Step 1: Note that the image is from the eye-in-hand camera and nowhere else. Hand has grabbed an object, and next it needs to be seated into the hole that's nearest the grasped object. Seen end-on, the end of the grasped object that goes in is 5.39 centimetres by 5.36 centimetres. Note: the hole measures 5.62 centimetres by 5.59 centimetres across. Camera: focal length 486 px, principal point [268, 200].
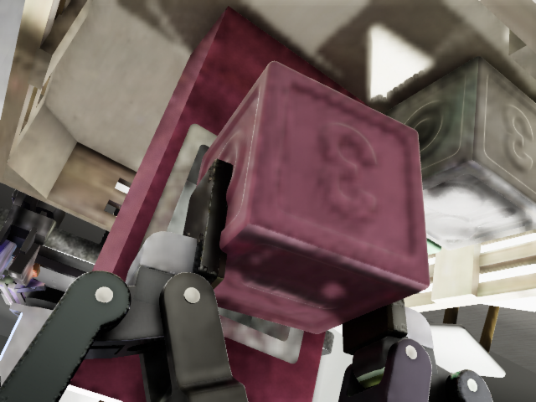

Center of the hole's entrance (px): [243, 241]
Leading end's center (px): [257, 243]
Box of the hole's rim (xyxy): [145, 142, 317, 343]
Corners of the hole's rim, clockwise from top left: [201, 142], [317, 209], [286, 343], [145, 283]
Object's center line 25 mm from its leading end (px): [293, 214]
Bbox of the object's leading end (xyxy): [170, 157, 323, 335]
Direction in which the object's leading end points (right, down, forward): [-0.47, 0.43, 0.77]
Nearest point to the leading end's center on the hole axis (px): [253, 236]
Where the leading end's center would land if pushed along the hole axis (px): [247, 248]
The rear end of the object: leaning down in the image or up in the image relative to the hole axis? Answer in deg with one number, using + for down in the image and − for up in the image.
-9
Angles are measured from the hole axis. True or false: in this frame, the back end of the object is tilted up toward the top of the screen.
True
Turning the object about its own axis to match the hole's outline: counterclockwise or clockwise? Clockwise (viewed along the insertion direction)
Clockwise
